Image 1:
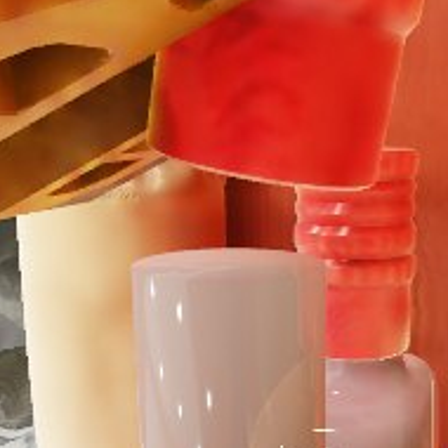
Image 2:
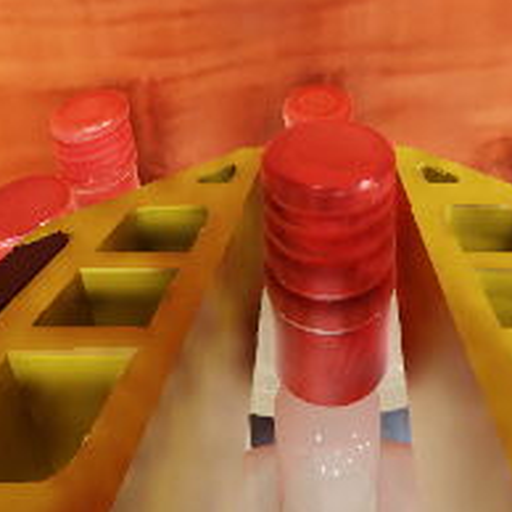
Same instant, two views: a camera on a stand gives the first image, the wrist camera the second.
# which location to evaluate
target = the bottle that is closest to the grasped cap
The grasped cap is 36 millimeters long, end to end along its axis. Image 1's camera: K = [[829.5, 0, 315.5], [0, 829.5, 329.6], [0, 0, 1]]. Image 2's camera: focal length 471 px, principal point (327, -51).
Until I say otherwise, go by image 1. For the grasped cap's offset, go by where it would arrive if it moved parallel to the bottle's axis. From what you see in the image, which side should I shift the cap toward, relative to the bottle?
The left
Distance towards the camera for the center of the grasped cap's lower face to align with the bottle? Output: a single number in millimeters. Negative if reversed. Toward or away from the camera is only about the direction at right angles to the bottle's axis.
-2
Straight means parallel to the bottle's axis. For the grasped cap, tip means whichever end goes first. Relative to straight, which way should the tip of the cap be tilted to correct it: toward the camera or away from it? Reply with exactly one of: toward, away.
toward
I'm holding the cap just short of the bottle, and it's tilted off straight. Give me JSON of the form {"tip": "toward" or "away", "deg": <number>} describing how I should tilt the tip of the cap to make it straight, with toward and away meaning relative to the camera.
{"tip": "toward", "deg": 4.2}
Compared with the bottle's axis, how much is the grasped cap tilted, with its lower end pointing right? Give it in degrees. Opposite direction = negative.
-10.1
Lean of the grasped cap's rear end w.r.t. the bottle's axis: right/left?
right
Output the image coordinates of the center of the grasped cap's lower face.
(261, 166)
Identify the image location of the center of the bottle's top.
(229, 262)
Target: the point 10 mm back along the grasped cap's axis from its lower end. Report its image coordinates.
(280, 51)
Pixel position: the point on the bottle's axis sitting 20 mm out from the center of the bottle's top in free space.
(223, 40)
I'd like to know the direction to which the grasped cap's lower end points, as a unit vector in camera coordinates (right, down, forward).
[-0.18, 0.94, 0.30]
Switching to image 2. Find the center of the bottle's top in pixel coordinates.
(327, 407)
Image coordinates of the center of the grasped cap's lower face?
(331, 346)
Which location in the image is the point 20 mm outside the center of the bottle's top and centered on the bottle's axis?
(324, 324)
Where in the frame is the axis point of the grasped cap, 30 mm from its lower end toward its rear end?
(328, 185)
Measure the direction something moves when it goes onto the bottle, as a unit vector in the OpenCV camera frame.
[0.02, 0.95, 0.30]
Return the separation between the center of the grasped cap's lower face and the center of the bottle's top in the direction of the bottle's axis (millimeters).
9 mm
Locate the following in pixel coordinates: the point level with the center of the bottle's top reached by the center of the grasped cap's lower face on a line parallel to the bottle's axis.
(331, 381)
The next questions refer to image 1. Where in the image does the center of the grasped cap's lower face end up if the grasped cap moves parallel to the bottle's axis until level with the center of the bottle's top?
(263, 266)
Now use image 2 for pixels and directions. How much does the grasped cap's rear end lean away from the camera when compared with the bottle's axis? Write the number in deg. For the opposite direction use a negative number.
10.9
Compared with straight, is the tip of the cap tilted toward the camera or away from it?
The tip is tilted 10.9° toward the camera.
